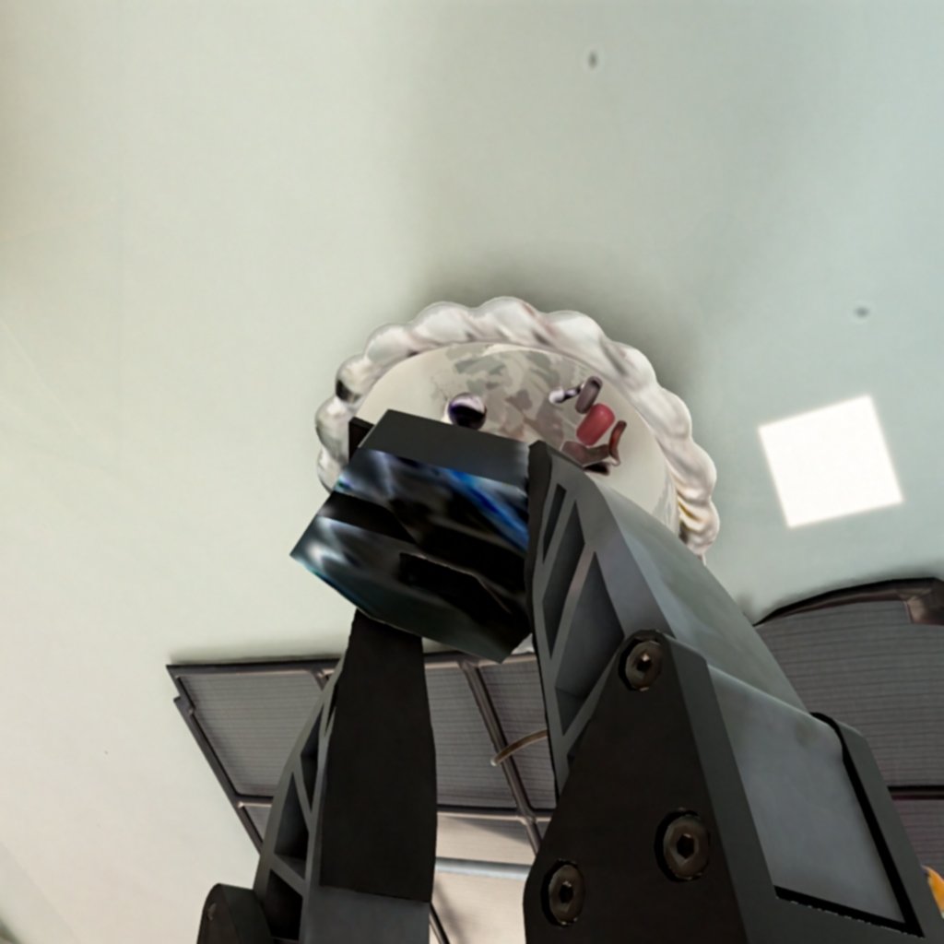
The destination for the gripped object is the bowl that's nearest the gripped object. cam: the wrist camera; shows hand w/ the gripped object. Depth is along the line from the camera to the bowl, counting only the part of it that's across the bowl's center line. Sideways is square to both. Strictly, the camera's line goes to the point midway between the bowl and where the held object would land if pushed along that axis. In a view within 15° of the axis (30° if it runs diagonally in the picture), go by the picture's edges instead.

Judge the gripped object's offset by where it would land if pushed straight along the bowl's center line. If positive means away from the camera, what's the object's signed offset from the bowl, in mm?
-1.3 mm
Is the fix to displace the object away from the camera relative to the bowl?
Yes
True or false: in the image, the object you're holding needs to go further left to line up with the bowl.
False
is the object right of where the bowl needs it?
no
